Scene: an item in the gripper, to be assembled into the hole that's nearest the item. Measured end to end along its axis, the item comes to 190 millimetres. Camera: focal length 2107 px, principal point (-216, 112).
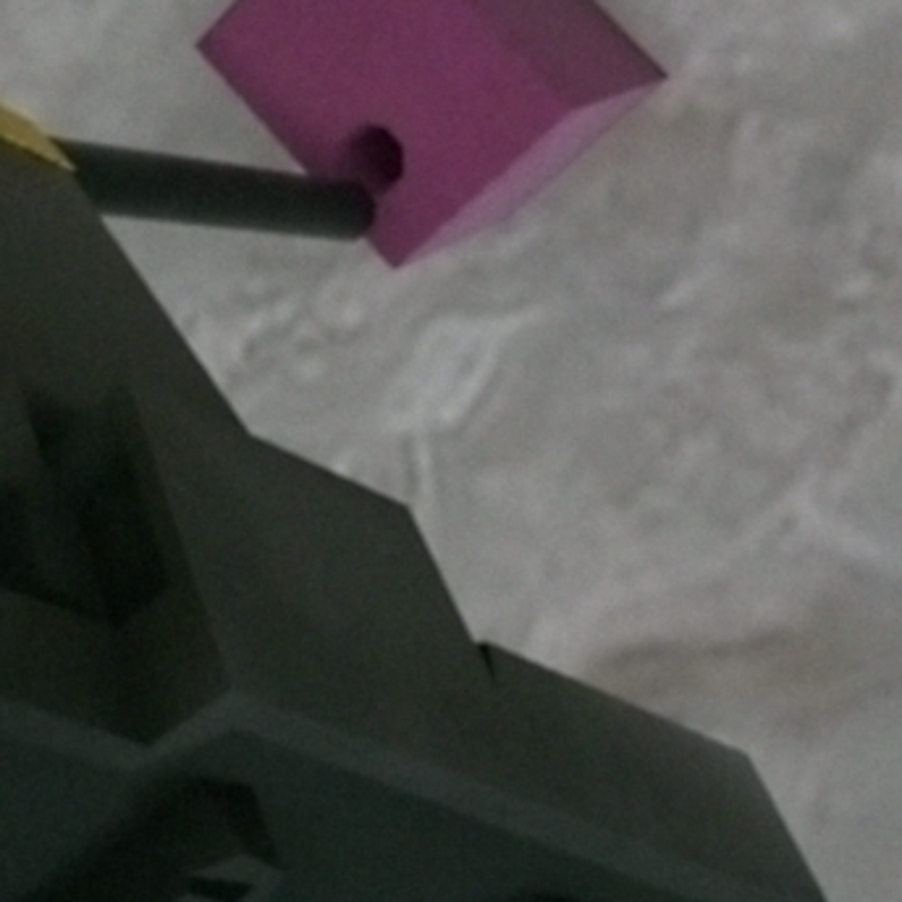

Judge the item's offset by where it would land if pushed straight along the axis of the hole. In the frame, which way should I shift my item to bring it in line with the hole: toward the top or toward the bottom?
top

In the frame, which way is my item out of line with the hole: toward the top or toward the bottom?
bottom

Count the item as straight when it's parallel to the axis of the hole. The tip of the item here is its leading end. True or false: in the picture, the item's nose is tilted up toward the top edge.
False

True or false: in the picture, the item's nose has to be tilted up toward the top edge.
True

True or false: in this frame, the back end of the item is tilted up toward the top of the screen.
True

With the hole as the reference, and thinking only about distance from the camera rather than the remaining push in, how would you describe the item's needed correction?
Closer to the camera

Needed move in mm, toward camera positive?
4 mm

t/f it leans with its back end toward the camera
false

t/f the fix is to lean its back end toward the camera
true
